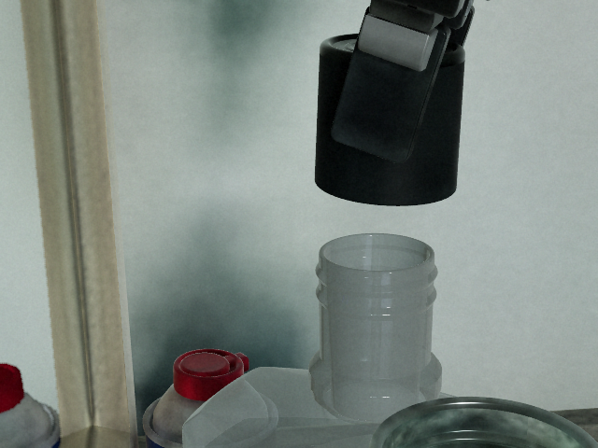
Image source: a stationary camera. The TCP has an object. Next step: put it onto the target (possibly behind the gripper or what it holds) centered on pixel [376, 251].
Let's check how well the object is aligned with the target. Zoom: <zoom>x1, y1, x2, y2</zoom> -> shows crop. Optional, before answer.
<zoom>250, 100, 470, 320</zoom>
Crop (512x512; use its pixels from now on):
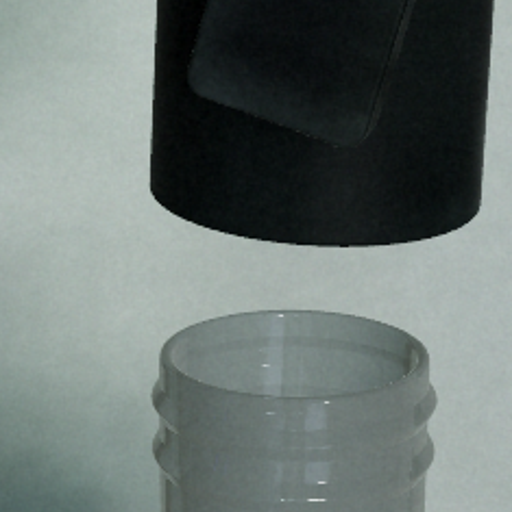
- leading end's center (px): (314, 196)
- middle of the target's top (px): (294, 351)
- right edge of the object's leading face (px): (482, 204)
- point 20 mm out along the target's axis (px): (295, 201)
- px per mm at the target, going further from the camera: 2.6
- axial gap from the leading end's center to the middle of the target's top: 2.10 cm
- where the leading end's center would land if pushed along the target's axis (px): (311, 354)
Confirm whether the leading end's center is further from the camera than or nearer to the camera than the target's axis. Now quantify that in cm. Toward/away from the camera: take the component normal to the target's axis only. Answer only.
nearer, 0.11 cm
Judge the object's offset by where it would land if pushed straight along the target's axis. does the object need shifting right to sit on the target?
no
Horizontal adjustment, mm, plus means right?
-2.3 mm
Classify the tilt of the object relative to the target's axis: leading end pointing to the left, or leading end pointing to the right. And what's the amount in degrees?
left, 2.4°
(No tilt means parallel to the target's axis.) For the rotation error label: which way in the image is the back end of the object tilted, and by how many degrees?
Right, 2.4°
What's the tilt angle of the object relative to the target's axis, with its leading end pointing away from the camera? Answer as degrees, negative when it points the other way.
0.7
